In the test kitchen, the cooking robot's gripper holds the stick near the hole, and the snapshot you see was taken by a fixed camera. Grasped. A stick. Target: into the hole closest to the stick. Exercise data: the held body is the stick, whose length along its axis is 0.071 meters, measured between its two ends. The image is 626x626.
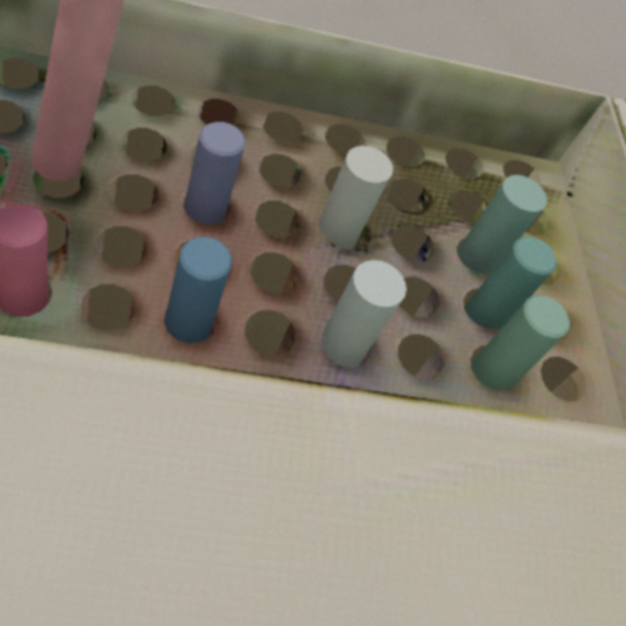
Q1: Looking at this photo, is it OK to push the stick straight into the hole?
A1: Not yet. Tilt the stick's top 6° left and 8° farther from the camera, pivoting on its lower end. Then slide it straight in.
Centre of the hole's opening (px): [58, 178]
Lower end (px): [56, 160]
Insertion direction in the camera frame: [-0.24, 0.61, 0.75]
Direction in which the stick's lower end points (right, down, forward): [-0.36, 0.49, 0.79]
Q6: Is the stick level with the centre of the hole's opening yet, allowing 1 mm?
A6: No
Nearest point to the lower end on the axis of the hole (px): [58, 161]
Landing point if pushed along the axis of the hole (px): [56, 178]
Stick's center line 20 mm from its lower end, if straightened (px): [58, 76]
